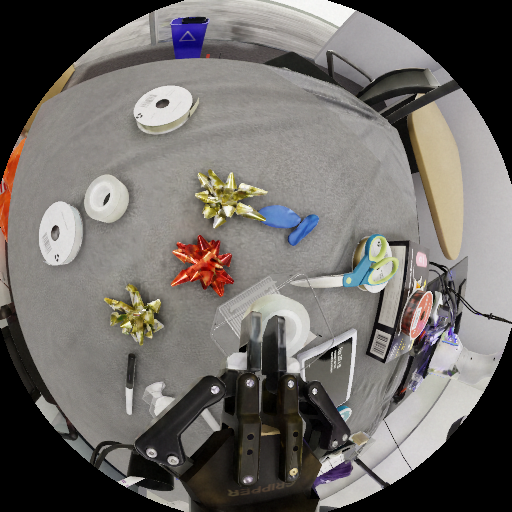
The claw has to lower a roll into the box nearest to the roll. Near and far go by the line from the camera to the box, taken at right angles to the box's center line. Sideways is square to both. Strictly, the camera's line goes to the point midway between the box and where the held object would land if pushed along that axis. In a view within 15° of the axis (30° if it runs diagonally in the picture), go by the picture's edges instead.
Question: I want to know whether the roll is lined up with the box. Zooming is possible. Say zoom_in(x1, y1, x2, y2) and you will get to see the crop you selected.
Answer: zoom_in(90, 180, 380, 470)
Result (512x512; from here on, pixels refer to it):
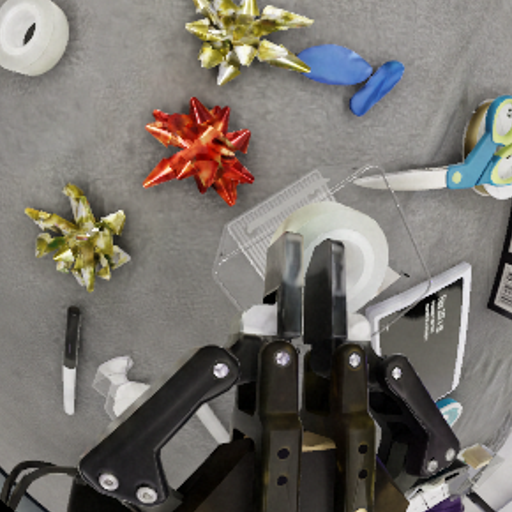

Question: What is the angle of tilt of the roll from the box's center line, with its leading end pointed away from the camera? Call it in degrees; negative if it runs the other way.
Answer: 2

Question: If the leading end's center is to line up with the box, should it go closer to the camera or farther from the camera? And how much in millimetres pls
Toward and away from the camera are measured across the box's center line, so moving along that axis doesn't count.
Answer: Farther, 25.2 mm

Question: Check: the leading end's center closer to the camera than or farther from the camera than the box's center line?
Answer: Closer

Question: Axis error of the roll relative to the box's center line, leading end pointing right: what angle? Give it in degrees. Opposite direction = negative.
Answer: -2

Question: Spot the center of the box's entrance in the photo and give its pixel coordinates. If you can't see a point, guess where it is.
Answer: [341, 286]

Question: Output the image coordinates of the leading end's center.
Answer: [320, 254]

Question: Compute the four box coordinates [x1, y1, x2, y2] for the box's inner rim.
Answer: [211, 162, 432, 379]

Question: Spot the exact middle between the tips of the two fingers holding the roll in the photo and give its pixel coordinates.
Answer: [305, 248]

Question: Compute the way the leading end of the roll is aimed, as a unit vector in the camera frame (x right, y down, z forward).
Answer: [-0.29, 0.02, 0.96]

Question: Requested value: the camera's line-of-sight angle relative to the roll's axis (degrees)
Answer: 30°

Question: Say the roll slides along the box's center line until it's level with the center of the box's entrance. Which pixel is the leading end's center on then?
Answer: [318, 252]
